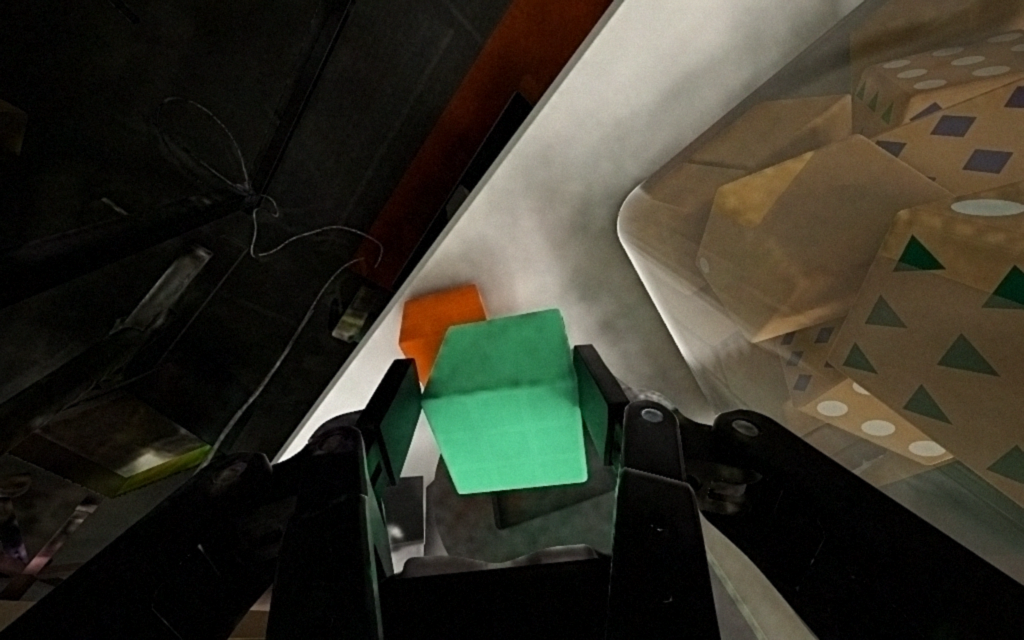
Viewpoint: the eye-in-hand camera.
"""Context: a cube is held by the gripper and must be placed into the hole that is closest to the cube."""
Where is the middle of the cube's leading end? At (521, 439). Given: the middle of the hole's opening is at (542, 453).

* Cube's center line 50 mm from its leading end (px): (499, 364)
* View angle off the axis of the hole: 32°
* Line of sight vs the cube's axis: 40°
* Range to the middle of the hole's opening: 18.5 cm
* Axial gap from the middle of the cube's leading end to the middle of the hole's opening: 0.0177 m
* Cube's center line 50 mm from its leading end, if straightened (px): (492, 373)
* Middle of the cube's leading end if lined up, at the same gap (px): (535, 435)
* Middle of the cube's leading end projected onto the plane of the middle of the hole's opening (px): (529, 457)
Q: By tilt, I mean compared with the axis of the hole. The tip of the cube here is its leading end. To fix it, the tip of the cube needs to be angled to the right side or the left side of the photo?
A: It needs to be angled to the right side.
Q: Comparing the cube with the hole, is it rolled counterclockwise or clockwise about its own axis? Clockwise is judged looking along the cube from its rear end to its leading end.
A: Clockwise
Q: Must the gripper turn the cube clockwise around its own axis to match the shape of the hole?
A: No
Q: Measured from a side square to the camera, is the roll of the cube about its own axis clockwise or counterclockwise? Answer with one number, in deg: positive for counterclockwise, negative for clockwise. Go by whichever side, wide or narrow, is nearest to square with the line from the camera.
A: -14
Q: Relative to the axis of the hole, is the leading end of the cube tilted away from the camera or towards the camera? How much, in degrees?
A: Towards, 4°
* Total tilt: 6°
